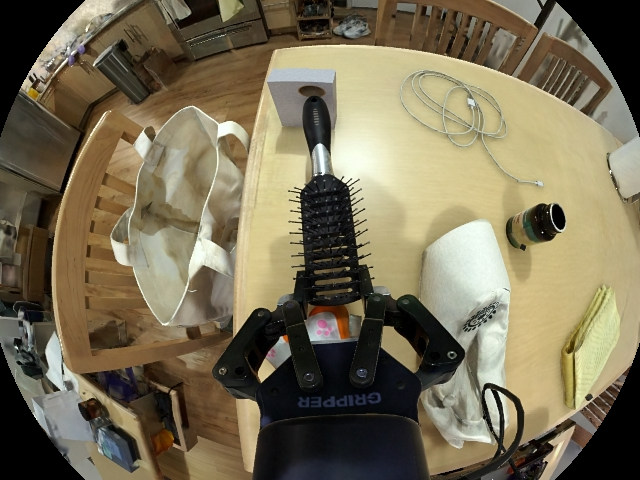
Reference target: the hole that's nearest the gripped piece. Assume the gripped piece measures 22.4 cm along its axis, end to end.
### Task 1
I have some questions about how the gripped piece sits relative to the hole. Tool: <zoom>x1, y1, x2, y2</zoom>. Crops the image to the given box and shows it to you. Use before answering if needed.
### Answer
<zoom>250, 40, 360, 150</zoom>
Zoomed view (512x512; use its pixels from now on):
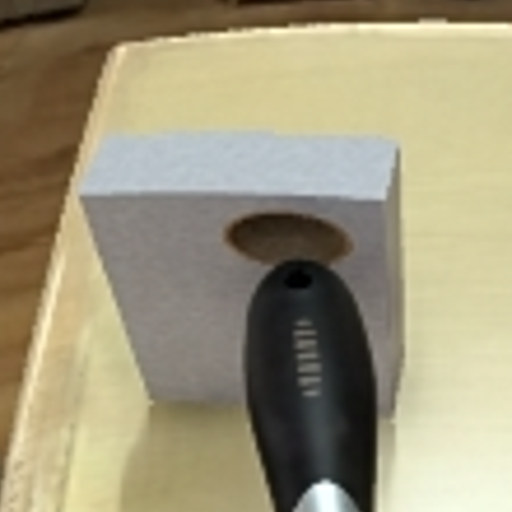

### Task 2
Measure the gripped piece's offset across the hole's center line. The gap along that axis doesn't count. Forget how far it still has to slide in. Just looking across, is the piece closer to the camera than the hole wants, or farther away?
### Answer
farther away

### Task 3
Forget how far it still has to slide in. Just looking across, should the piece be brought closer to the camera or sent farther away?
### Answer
closer

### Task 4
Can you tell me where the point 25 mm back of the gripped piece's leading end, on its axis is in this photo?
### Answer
[305, 331]

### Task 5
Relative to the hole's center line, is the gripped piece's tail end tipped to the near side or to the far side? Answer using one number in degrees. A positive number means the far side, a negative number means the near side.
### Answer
-5

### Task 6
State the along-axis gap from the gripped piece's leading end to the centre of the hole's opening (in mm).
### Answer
4 mm

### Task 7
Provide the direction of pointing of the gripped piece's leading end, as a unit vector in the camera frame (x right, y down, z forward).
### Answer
[-0.11, -0.98, 0.19]

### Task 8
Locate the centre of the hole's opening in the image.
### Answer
[286, 239]

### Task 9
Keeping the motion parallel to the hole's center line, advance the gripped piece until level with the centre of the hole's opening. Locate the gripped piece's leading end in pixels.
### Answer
[298, 252]

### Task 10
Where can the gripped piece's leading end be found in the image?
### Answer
[295, 262]

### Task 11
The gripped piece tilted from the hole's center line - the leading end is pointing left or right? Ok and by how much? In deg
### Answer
Left, 15°

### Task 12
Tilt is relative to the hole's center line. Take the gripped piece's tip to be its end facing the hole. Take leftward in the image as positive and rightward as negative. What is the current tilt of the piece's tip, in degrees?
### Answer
15°
